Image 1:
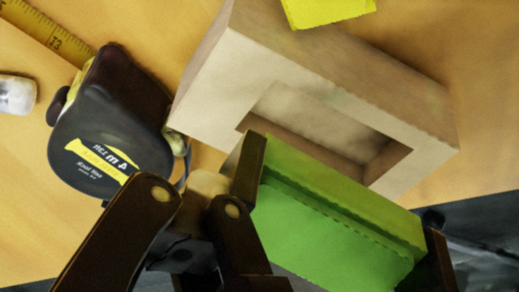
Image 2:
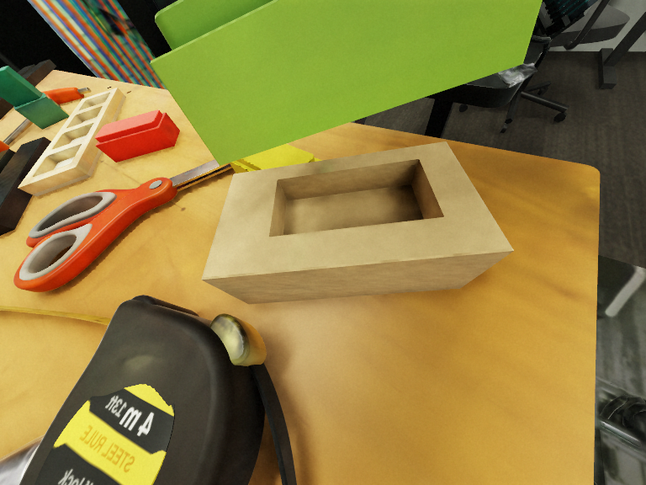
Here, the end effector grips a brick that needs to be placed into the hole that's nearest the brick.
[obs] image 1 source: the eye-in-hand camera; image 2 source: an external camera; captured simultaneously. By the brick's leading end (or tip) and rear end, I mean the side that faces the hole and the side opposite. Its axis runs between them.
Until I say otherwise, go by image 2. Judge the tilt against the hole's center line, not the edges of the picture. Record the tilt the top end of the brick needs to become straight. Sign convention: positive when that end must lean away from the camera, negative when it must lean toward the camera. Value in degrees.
-13.6°
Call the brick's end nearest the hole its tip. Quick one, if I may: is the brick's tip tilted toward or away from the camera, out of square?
Toward
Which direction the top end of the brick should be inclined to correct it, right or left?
It should be inclined to the right.
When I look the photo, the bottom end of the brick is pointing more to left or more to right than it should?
right
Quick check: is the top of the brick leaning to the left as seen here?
Yes.
